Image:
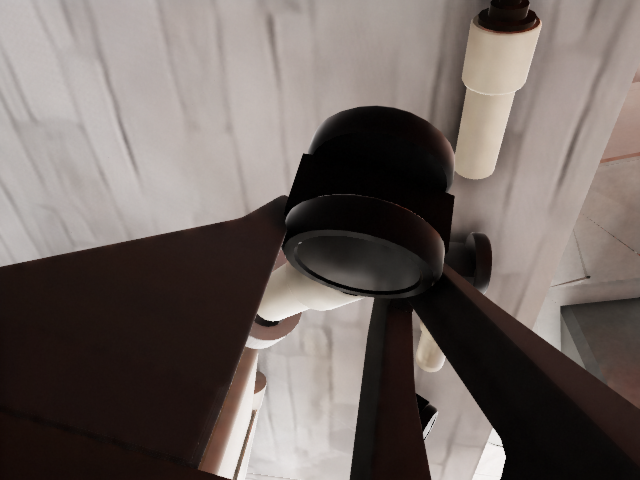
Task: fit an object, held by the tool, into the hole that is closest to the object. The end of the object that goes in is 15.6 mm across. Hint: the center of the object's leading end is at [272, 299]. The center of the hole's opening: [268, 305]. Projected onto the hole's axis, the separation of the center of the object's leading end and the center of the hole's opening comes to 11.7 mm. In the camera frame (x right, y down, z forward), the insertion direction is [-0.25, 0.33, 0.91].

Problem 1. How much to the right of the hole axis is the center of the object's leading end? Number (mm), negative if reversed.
0
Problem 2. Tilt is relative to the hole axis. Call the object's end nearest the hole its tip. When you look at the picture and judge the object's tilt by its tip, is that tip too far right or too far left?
The tip is too far left.
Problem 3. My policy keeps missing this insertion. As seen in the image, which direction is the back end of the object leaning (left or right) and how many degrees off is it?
Right, 12 degrees
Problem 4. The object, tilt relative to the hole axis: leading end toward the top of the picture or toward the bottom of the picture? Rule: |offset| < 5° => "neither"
neither
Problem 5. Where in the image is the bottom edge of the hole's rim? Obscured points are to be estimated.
[267, 326]
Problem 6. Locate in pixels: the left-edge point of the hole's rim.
[246, 303]
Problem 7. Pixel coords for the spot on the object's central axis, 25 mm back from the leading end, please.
[300, 284]
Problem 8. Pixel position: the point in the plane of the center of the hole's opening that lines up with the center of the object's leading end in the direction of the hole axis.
[267, 305]
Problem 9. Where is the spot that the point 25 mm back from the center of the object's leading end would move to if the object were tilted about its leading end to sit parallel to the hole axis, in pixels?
[284, 282]
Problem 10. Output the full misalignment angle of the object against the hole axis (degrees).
12°
